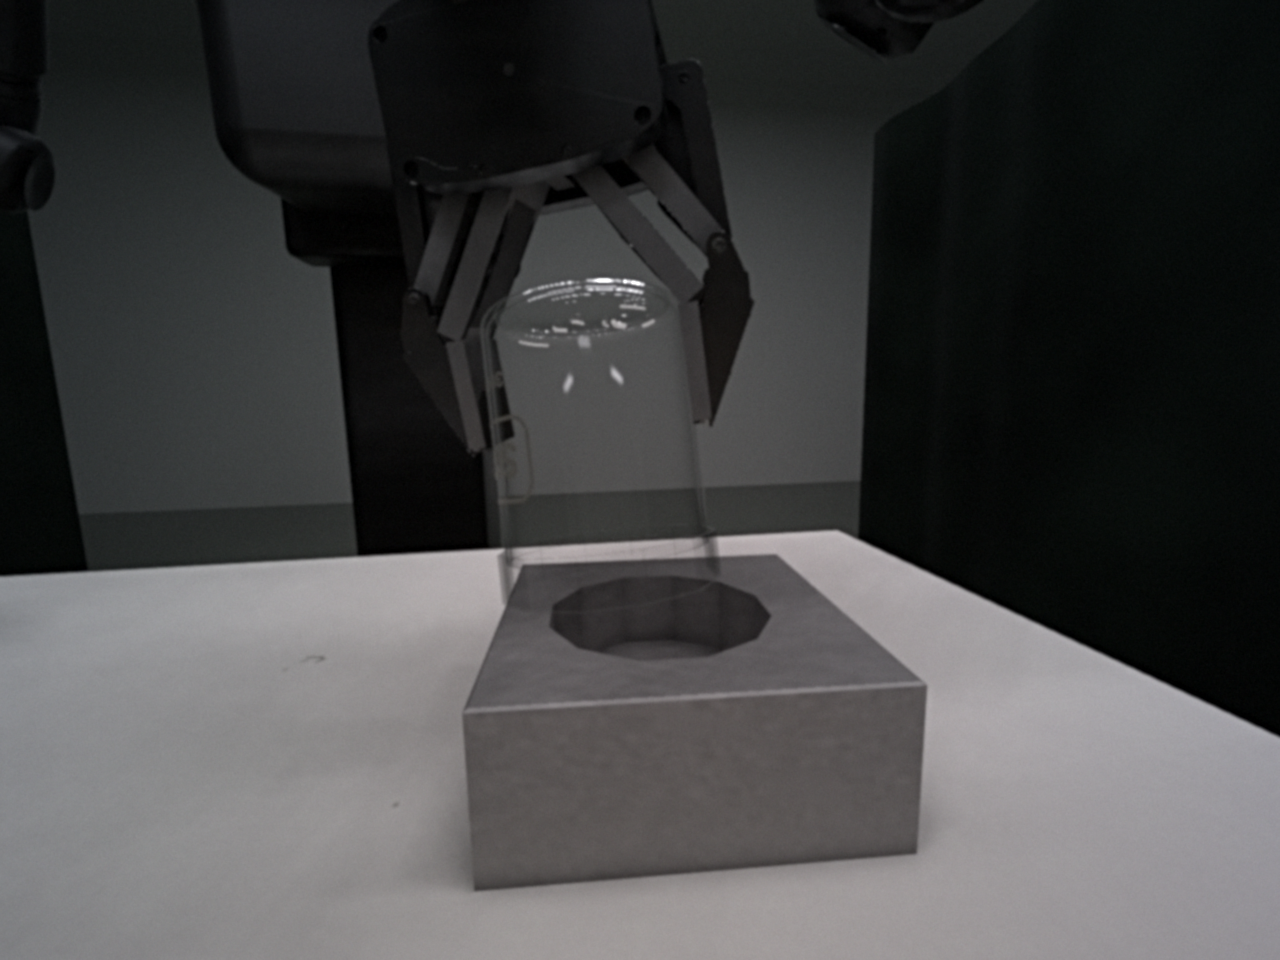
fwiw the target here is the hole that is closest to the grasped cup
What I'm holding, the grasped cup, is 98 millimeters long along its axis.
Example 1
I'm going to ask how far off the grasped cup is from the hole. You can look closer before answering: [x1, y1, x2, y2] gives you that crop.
[340, 190, 930, 780]
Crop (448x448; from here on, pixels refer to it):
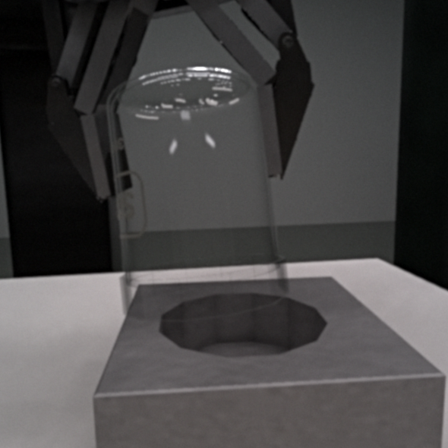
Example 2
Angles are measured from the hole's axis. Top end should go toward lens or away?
toward
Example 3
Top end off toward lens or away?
away
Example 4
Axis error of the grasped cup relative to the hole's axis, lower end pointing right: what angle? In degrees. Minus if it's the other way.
5
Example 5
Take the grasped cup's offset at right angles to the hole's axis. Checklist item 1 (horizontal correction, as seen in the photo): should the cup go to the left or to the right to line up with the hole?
Right
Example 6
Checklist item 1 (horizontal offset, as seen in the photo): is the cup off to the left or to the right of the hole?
Left
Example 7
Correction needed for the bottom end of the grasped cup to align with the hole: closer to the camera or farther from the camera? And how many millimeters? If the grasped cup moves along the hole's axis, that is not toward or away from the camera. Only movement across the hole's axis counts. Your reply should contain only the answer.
3 mm closer
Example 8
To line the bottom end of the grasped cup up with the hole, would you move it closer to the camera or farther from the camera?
closer
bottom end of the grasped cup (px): (207, 300)
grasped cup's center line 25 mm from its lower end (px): (201, 246)
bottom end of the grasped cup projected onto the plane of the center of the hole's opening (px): (207, 317)
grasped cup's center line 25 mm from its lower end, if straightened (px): (205, 247)
